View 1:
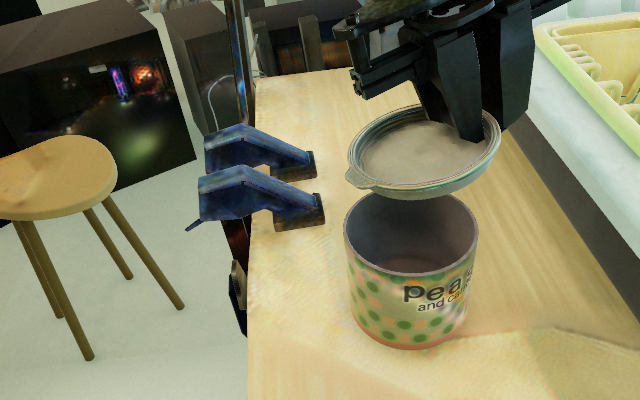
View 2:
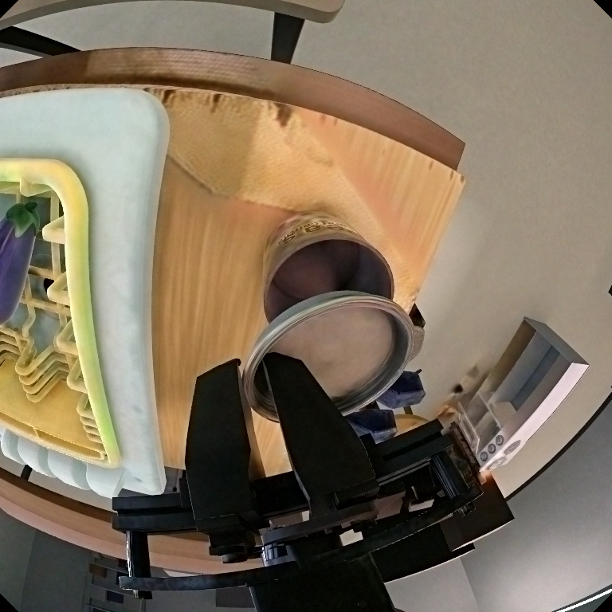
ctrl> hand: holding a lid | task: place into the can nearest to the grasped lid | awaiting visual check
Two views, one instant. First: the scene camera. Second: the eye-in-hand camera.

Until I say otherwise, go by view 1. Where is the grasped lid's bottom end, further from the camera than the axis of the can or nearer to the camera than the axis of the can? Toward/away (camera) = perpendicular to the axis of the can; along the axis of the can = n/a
Further

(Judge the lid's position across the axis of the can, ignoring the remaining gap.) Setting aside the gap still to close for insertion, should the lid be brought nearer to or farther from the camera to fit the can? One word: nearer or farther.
nearer

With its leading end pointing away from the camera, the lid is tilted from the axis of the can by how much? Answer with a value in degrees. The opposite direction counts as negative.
0

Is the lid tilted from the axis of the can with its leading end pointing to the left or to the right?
Right

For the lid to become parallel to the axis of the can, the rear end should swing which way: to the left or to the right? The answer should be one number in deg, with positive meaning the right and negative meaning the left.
11
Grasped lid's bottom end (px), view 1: (423, 157)
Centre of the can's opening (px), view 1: (409, 225)
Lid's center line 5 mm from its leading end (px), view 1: (421, 148)
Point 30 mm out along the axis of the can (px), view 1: (410, 174)
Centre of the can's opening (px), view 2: (331, 301)
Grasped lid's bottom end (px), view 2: (327, 356)
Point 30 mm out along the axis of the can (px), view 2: (347, 339)
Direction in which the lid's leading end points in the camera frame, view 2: [-0.28, -0.57, 0.77]
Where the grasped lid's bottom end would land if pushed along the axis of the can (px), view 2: (313, 309)
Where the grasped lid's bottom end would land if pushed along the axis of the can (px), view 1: (421, 214)

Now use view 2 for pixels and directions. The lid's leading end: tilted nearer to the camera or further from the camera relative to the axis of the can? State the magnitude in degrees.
8° nearer

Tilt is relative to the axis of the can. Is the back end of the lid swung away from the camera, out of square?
Yes

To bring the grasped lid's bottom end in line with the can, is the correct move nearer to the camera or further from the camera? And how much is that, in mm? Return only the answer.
1.1 mm nearer

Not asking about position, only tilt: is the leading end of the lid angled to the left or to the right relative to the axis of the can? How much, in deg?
7° left

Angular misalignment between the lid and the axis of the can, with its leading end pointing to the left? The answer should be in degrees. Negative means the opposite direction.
7
